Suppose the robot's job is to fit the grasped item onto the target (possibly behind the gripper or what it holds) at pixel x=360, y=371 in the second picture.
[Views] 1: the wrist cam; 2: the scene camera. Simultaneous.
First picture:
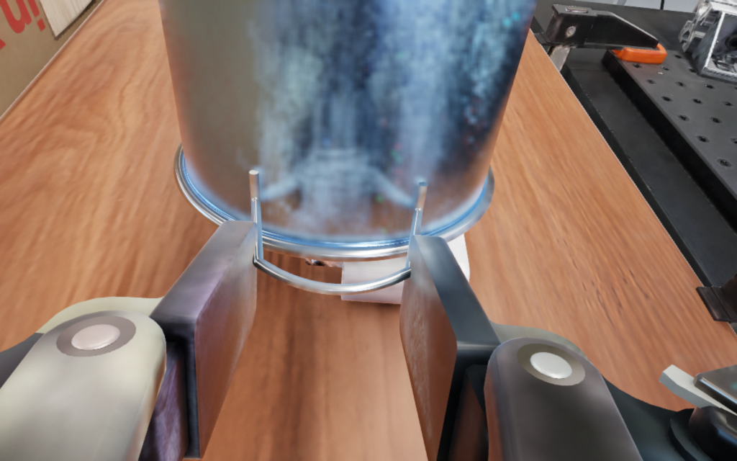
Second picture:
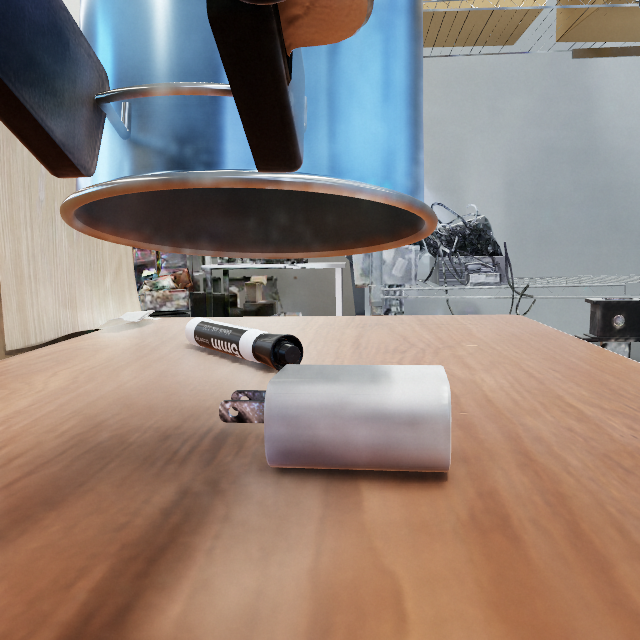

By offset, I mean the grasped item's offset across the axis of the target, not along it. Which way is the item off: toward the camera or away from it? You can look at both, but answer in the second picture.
Toward the camera, 0.8 mm.
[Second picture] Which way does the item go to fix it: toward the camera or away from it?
Away from the camera, 0.8 mm.
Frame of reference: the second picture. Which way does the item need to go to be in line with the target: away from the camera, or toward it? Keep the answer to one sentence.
It needs to go away from the camera.
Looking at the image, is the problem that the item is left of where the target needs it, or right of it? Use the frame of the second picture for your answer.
It's left of it.
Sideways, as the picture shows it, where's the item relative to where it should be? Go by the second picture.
Too far left
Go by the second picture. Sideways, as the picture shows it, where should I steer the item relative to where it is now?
Further right
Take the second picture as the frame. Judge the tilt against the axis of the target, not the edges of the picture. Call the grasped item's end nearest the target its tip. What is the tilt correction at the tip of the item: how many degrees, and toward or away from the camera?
9° away from the camera
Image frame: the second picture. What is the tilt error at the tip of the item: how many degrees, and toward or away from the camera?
9° toward the camera
